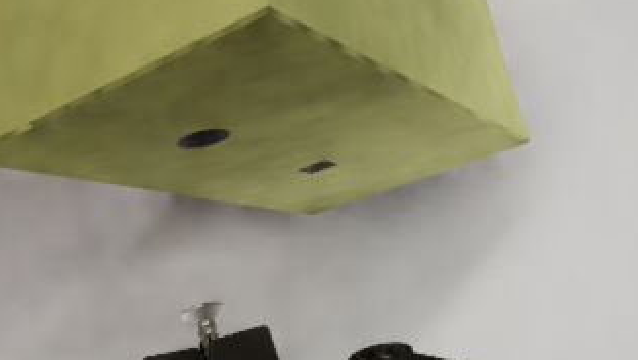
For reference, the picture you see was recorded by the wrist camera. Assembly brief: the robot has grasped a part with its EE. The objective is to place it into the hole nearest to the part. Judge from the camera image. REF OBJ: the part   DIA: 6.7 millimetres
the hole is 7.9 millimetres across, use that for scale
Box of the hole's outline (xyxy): [178, 129, 228, 147]
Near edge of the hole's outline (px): x=202, y=131
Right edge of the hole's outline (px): x=228, y=133
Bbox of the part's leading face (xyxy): [181, 300, 224, 314]
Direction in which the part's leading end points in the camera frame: [-0.21, -0.91, 0.35]
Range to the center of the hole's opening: 14.2 cm
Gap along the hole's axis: 25.3 mm
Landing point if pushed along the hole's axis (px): x=170, y=150
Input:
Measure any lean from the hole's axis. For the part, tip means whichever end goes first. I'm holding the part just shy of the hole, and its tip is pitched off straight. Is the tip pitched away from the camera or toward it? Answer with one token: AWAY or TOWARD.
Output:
AWAY
